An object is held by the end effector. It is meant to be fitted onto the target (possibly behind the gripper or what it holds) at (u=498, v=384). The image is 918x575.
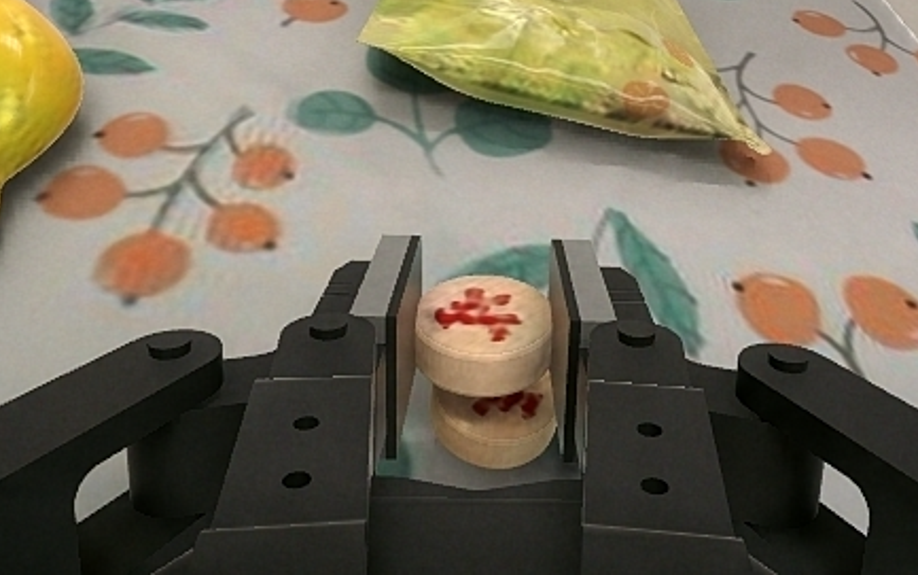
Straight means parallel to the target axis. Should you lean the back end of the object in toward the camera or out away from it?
toward

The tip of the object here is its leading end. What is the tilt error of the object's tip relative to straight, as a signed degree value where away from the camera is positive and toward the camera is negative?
-10°

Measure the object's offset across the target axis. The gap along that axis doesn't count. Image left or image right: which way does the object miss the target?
Image left

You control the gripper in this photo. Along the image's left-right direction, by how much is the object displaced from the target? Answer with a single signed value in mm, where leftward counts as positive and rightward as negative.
+4 mm

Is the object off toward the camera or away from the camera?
toward the camera

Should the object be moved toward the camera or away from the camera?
away from the camera

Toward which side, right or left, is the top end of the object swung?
left

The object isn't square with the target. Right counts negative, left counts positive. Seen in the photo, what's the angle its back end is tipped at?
8°

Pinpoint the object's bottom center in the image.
(483, 355)

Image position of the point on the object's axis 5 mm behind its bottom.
(484, 331)

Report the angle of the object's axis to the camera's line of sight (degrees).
53 degrees

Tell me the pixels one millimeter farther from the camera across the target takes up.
4.2

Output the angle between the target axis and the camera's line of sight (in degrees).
41 degrees

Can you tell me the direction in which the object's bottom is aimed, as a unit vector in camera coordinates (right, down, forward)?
[-0.03, 0.91, 0.41]

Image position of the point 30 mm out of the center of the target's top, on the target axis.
(523, 267)

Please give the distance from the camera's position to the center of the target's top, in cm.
17.4 cm

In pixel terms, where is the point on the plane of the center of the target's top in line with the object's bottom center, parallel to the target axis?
(475, 398)

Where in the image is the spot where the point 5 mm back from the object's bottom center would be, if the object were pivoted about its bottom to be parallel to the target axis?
(487, 335)

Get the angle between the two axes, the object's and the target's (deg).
13 degrees
